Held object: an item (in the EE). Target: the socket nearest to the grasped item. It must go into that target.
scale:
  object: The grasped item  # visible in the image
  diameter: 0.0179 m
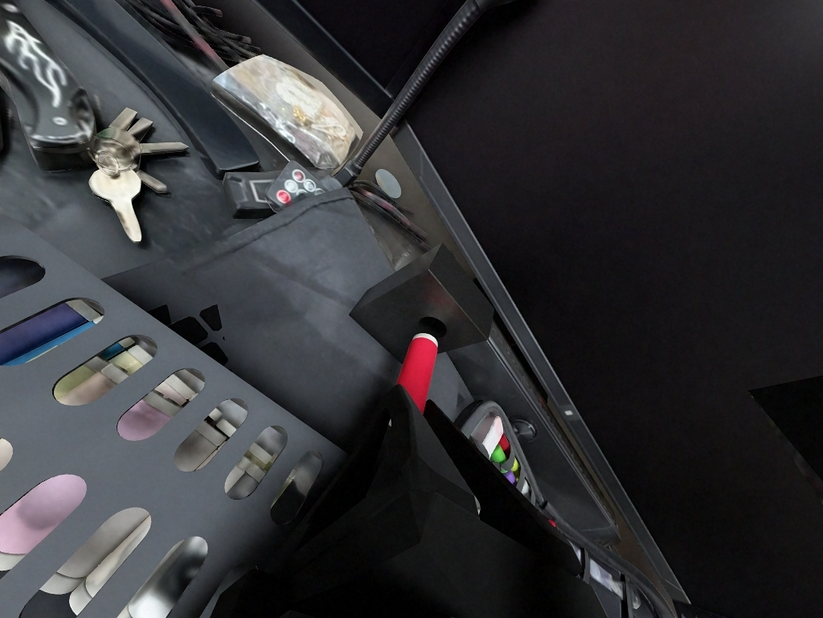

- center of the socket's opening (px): (432, 327)
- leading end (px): (425, 342)
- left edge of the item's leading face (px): (412, 338)
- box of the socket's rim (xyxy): [418, 316, 446, 338]
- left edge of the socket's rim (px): (418, 321)
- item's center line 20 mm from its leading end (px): (418, 365)
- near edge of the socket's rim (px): (436, 318)
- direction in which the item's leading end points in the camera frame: [0.24, -0.58, 0.78]
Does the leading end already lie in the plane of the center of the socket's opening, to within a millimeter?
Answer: no
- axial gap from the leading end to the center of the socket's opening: 16 mm
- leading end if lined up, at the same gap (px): (425, 344)
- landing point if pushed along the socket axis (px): (432, 325)
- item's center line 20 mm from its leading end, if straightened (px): (414, 367)
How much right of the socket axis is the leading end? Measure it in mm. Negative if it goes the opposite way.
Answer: -1
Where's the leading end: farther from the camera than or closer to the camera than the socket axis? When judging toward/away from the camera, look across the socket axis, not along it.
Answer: closer
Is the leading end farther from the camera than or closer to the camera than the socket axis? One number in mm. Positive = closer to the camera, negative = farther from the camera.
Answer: 2
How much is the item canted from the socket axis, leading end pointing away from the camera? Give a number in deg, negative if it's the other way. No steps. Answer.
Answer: 8.2
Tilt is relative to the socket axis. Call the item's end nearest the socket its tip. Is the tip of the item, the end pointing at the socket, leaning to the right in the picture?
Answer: No
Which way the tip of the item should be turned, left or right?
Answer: It should be turned to the right.
